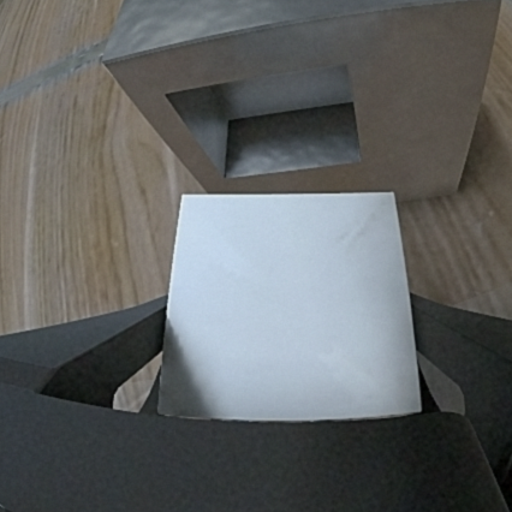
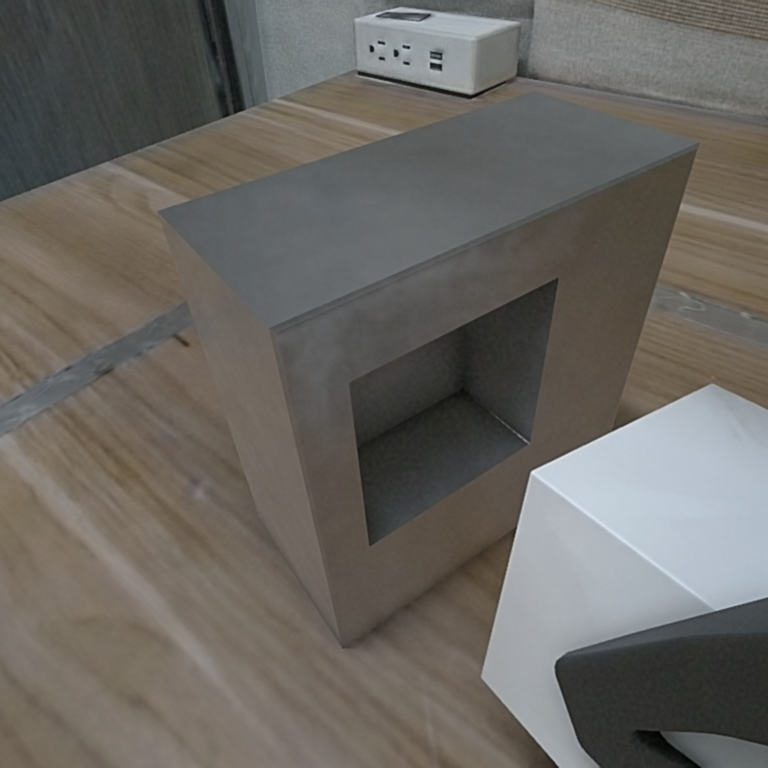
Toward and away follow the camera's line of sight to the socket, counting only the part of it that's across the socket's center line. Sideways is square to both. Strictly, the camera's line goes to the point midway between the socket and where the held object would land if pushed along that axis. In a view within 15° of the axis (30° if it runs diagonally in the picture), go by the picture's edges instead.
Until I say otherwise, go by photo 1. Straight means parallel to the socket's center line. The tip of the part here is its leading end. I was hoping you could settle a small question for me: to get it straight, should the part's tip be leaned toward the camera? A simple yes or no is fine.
Yes

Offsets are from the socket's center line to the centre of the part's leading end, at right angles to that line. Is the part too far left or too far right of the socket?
right

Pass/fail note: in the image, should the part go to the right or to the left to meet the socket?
To the left

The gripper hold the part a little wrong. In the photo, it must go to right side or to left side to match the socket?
Left side

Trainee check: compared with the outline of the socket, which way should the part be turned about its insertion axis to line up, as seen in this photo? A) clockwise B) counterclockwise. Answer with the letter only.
B

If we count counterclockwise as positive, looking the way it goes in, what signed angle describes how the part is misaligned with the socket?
-12.0°

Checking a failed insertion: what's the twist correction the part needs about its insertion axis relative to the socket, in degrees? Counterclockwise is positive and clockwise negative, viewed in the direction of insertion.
12.0°

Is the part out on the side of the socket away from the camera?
Yes

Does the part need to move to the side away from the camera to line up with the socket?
No

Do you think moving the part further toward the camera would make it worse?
No
